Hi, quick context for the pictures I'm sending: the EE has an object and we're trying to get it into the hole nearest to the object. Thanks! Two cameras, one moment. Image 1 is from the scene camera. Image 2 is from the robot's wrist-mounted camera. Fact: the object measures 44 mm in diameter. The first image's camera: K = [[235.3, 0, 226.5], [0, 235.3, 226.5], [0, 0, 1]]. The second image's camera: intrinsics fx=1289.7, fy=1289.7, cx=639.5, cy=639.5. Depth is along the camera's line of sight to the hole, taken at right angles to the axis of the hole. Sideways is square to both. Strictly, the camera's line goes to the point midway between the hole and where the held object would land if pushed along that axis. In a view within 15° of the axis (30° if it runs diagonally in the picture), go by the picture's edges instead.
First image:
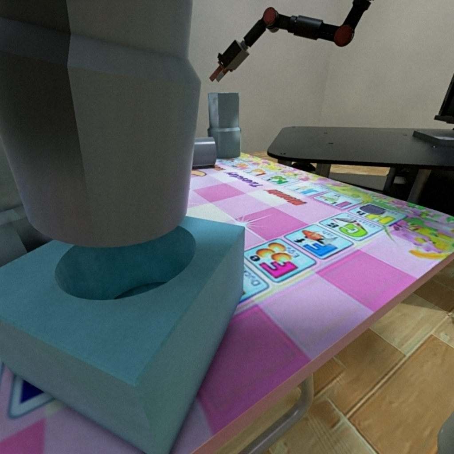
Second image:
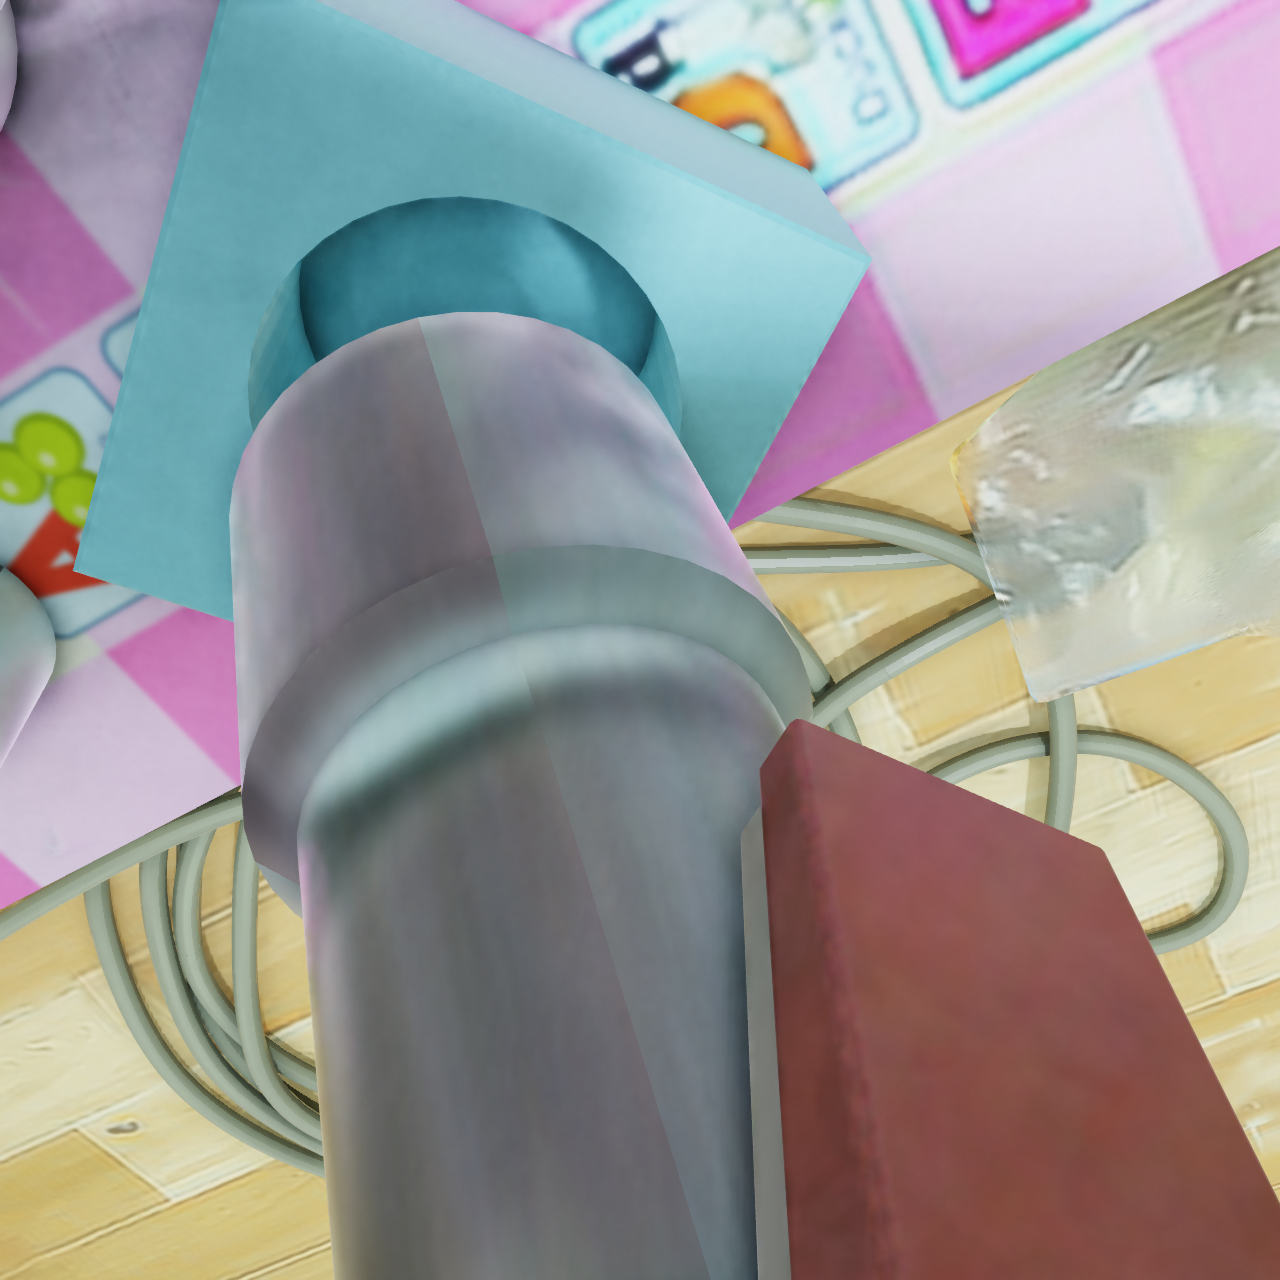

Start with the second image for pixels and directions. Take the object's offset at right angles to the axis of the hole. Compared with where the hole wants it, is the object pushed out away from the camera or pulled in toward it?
Pushed out
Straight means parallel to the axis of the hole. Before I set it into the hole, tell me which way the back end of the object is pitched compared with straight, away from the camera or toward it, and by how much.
Away from the camera by 4°
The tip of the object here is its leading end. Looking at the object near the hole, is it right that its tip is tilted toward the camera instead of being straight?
Yes
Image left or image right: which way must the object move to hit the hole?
Image left
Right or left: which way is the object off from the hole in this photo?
It's off to the right.
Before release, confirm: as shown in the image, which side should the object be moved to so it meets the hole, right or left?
Left
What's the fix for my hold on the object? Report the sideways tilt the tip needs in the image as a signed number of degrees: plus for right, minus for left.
12°
